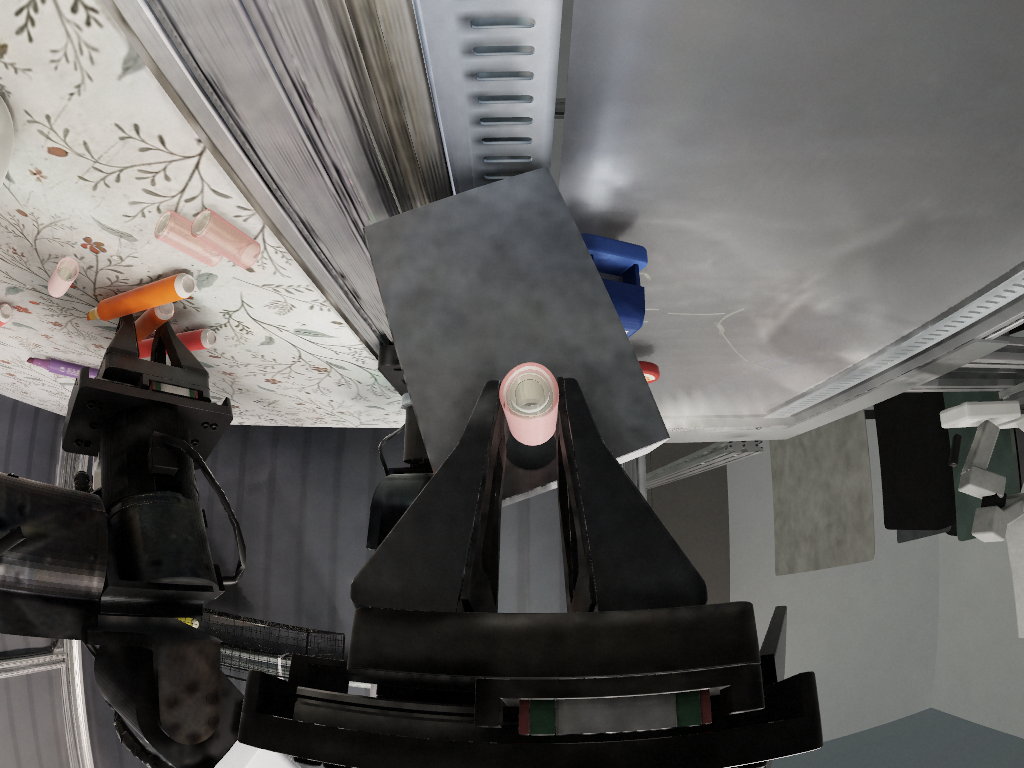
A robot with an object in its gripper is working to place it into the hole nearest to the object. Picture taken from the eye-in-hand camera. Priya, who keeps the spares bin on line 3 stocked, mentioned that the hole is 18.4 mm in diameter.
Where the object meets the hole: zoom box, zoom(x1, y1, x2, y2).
zoom(450, 370, 610, 530)
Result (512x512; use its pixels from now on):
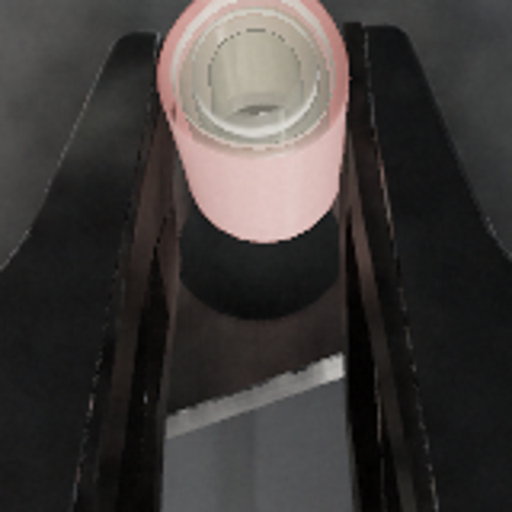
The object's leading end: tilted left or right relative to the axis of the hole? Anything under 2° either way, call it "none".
none
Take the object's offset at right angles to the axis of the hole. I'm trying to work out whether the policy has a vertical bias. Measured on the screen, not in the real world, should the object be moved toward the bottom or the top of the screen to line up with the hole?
Bottom
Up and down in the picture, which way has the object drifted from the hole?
Up
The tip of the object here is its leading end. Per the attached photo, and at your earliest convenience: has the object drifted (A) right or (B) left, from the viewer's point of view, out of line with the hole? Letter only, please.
A
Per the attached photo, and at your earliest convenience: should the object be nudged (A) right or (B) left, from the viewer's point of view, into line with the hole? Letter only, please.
B
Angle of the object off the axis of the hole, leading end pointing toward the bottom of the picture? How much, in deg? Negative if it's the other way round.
1
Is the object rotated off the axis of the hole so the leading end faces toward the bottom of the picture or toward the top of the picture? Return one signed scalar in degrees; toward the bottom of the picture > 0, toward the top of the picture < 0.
1
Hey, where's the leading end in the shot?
(264, 165)
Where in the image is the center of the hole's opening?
(258, 225)
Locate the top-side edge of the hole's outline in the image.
(257, 132)
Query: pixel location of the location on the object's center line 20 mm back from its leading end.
(259, 115)
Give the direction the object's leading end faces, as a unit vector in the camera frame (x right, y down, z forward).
[0.06, 0.28, 0.96]
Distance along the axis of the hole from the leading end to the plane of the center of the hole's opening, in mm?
Can't tell exactly from nearly end-on: probably 0 to 11 mm. A side view would help.
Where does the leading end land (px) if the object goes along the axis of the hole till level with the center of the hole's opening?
(264, 169)
